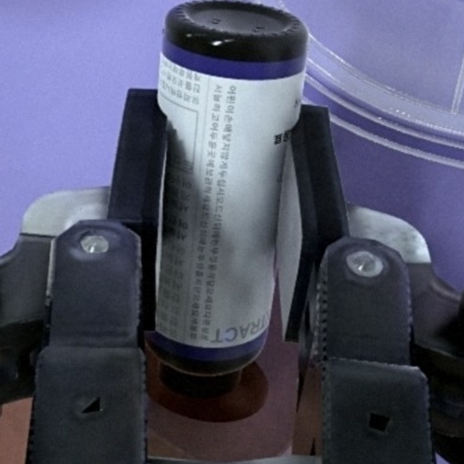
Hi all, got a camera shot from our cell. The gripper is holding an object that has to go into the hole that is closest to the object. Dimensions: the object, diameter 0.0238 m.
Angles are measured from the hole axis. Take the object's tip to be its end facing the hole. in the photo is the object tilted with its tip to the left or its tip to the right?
right

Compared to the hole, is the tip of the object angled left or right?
Right.

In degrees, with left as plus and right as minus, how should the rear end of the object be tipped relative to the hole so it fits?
-8°

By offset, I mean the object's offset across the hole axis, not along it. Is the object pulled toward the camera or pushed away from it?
pulled
